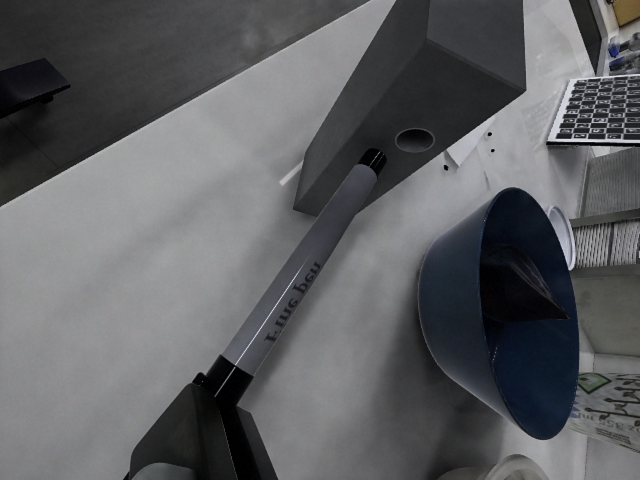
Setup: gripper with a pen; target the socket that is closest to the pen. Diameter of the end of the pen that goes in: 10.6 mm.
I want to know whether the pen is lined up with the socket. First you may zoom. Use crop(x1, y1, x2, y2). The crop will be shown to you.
crop(310, 80, 490, 260)
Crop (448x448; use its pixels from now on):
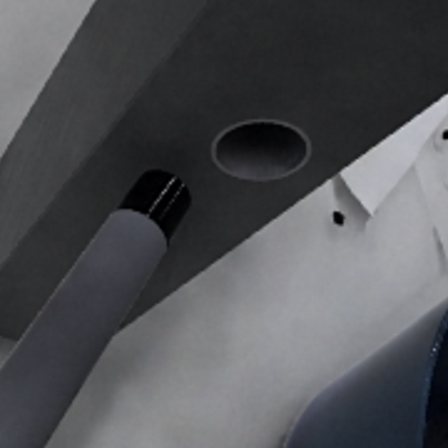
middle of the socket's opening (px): (260, 151)
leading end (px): (166, 189)
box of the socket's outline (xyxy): [215, 122, 306, 177]
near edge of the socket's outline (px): (266, 122)
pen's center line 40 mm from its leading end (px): (29, 394)
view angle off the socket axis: 53°
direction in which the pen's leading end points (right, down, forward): [0.52, -0.78, 0.35]
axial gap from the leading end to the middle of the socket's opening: 4.4 mm
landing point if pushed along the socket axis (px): (169, 165)
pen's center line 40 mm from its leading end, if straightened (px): (132, 440)
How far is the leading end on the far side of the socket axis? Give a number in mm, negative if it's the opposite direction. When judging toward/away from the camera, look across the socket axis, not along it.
4.5
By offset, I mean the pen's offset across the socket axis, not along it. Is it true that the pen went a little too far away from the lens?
Yes
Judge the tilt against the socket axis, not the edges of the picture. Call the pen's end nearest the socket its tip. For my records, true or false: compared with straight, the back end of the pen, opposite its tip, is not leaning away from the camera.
True
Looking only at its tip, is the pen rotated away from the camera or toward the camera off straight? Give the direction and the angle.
Away from the camera, 8°
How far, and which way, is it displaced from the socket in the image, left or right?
12.9 mm left
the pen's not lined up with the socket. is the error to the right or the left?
to the left
